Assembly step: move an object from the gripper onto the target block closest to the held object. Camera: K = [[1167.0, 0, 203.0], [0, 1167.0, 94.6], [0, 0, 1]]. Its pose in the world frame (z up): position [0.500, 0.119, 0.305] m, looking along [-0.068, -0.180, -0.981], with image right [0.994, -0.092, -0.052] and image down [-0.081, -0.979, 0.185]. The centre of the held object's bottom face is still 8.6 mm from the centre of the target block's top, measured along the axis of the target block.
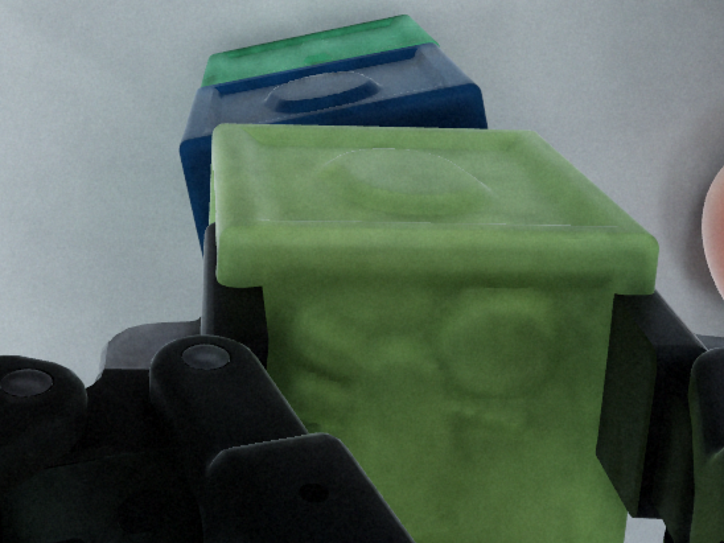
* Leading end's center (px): [365, 277]
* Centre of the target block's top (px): [356, 260]
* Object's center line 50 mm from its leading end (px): [421, 422]
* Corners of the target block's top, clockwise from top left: [176, 142], [481, 82], [532, 376], [238, 427]
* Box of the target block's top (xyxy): [176, 82, 532, 427]
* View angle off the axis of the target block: 19°
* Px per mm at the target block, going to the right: 5.6
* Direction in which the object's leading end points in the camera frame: [-0.01, -0.22, 0.98]
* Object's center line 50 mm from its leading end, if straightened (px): [397, 408]
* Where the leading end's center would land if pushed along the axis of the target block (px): [361, 261]
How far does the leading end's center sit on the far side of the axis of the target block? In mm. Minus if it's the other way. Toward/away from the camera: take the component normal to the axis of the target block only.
0.3
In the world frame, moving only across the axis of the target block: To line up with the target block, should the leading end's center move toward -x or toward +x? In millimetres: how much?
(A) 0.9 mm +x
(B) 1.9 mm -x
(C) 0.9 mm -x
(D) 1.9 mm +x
C
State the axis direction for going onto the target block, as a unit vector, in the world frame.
[0.00, 0.00, -1.00]
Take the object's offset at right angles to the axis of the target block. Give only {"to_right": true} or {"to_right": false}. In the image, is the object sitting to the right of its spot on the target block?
{"to_right": true}
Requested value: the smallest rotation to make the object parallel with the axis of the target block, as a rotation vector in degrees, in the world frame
[-2, -3, 0]
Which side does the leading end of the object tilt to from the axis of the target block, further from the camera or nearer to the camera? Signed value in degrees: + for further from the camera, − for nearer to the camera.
-3
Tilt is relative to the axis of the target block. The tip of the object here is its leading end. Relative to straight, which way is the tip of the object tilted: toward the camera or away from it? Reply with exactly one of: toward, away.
toward
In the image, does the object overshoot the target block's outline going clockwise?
Yes.
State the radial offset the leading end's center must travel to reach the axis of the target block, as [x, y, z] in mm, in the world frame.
[-0.9, 0.1, 0.0]
